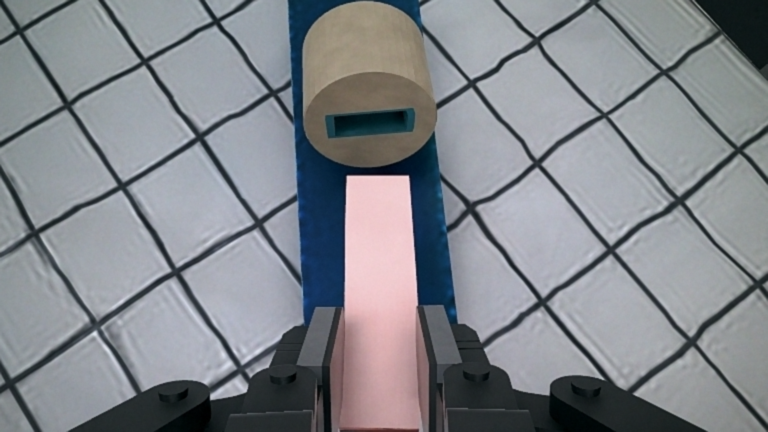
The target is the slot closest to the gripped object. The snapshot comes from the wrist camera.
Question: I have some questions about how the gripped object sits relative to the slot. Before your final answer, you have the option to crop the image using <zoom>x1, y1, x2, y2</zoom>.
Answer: <zoom>130, 72, 490, 432</zoom>
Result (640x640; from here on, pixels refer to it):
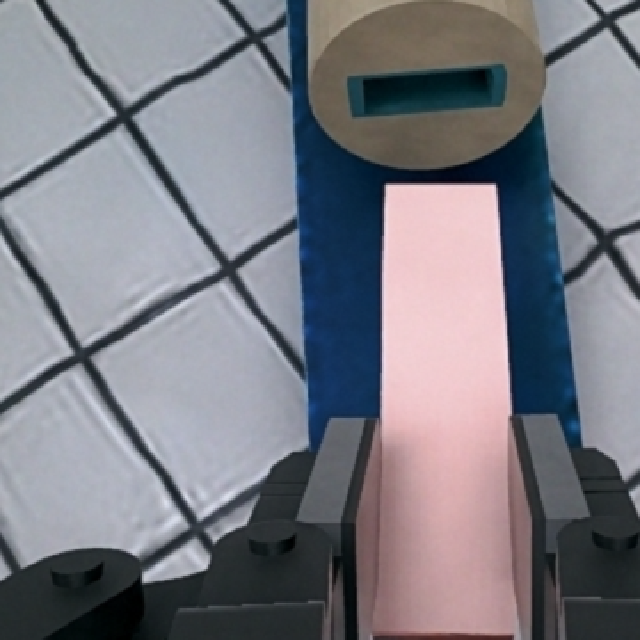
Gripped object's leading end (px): (441, 189)
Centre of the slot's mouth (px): (428, 91)
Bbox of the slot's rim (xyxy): [359, 68, 494, 113]
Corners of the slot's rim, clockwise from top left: (359, 78), (494, 68), (493, 103), (364, 113)
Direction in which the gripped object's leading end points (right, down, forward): [-0.01, -0.86, 0.51]
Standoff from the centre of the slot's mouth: 21 mm
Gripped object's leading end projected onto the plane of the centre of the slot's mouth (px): (432, 100)
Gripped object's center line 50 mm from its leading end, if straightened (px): (469, 454)
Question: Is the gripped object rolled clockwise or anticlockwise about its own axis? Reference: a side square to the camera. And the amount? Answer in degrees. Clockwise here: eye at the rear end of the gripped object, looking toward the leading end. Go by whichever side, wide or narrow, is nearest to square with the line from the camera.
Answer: Anticlockwise, 0.7°
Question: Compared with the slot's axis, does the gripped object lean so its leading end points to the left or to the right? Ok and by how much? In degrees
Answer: Right, 4.4°
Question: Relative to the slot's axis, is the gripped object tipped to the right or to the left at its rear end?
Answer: Left
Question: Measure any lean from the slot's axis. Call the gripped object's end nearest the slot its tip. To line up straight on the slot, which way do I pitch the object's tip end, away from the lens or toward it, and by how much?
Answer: Away from the lens, 6.1°
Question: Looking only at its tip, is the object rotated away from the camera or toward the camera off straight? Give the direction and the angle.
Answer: Toward the camera, 6.1°
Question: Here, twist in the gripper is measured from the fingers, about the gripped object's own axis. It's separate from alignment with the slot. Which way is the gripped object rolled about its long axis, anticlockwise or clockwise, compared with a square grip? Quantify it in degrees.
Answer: Anticlockwise, 0.6°
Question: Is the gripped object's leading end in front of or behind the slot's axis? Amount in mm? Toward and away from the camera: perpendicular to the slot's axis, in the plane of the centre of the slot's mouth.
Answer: Behind, 2 mm
